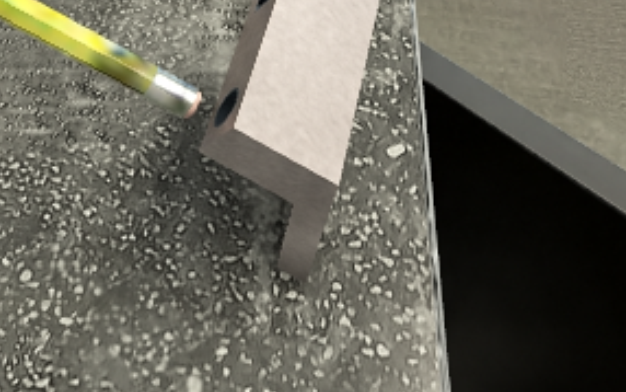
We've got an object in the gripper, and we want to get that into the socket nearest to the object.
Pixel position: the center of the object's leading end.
(195, 105)

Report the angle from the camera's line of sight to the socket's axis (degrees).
74°

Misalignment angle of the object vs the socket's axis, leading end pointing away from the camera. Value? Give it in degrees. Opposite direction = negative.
-1

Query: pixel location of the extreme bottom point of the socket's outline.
(216, 124)

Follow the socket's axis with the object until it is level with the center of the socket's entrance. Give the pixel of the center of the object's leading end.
(220, 118)

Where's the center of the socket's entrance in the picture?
(226, 107)

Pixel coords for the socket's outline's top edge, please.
(236, 90)
